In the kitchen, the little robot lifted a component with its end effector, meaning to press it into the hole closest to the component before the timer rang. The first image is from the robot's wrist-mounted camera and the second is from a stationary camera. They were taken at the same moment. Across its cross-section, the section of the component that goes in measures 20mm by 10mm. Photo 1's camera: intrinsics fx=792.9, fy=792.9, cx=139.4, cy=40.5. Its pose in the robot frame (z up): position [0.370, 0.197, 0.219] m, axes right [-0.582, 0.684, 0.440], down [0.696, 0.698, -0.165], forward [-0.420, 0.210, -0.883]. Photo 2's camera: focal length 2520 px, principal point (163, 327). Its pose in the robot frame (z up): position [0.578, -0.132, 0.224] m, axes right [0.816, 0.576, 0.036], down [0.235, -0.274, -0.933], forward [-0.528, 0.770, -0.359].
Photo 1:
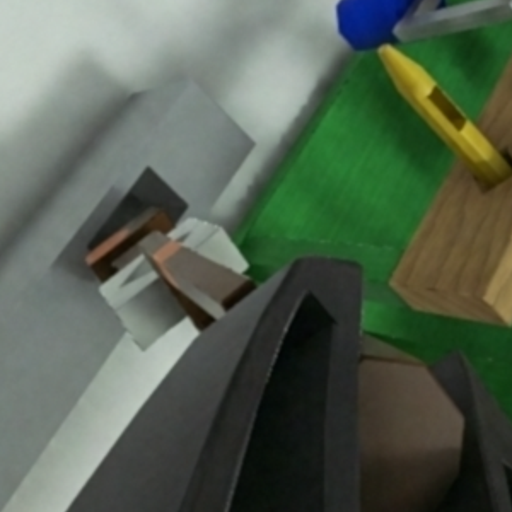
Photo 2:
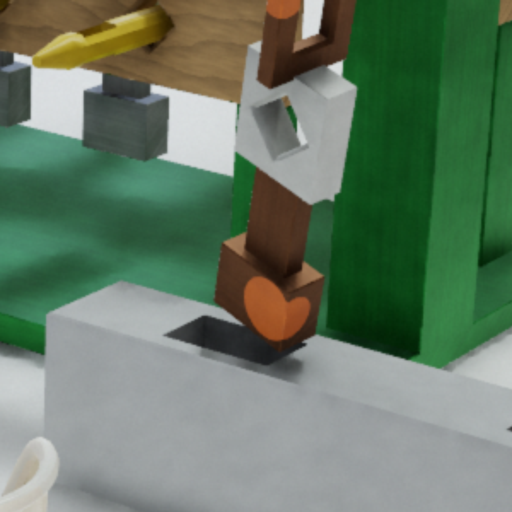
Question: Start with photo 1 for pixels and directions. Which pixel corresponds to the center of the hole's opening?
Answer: (139, 225)
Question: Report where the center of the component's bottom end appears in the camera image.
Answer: (130, 248)
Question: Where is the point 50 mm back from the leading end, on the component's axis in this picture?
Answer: (171, 279)
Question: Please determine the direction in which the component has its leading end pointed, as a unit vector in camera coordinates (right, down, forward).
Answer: [-0.15, 0.15, 0.98]
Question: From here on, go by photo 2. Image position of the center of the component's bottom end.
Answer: (263, 318)
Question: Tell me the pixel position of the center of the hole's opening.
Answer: (235, 339)
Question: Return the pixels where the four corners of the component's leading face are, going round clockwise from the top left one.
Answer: (212, 301), (248, 285), (315, 336), (279, 353)
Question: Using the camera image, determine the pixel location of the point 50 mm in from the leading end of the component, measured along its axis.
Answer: (295, 110)
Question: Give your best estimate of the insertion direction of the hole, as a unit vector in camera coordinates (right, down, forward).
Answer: [-0.04, 0.93, 0.36]
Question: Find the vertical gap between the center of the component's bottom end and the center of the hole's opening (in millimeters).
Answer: 7 mm
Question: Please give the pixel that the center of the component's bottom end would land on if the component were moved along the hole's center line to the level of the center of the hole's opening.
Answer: (262, 350)
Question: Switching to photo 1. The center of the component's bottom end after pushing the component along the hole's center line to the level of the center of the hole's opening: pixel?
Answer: (118, 246)
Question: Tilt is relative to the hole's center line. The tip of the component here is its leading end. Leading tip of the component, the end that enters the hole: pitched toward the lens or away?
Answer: Away
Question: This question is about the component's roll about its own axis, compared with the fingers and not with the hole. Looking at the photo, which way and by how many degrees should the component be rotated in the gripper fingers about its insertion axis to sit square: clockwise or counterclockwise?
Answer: counterclockwise, 13°
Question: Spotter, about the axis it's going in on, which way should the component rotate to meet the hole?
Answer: Counterclockwise
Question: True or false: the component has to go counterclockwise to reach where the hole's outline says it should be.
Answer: True.
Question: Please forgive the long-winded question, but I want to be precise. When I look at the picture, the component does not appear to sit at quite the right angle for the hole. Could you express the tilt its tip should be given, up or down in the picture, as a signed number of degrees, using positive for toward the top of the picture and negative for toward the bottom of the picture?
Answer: -4°
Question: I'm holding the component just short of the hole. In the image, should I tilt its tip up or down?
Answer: Down
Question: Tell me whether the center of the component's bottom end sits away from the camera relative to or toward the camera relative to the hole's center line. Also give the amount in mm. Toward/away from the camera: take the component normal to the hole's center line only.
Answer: toward, 5 mm
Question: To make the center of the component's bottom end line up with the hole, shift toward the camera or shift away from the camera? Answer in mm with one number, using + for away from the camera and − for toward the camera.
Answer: +5
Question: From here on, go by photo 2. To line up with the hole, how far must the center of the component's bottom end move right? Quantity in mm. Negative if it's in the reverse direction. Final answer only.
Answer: -6
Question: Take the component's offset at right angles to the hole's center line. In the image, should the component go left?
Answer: Yes
